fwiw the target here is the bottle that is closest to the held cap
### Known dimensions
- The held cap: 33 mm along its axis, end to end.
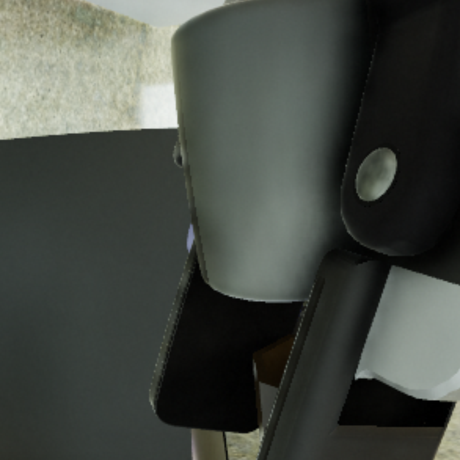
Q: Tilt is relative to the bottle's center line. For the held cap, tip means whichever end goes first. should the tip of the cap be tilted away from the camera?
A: no

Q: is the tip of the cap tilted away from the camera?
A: yes

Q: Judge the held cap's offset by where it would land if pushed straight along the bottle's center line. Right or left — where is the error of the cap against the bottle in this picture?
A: Left

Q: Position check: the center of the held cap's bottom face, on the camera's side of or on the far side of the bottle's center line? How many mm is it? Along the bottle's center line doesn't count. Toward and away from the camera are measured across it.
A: Camera's side, 4 mm

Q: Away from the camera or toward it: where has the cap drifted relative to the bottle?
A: Toward it

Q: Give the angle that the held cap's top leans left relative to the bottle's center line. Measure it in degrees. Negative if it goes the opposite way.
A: 7

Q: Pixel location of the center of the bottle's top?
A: [331, 360]

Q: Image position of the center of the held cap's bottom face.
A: [313, 263]

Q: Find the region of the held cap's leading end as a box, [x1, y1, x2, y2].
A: [204, 234, 424, 307]

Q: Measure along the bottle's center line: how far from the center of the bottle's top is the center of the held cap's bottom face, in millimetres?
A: 16 mm

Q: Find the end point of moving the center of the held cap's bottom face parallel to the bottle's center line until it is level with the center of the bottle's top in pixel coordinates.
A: [314, 370]
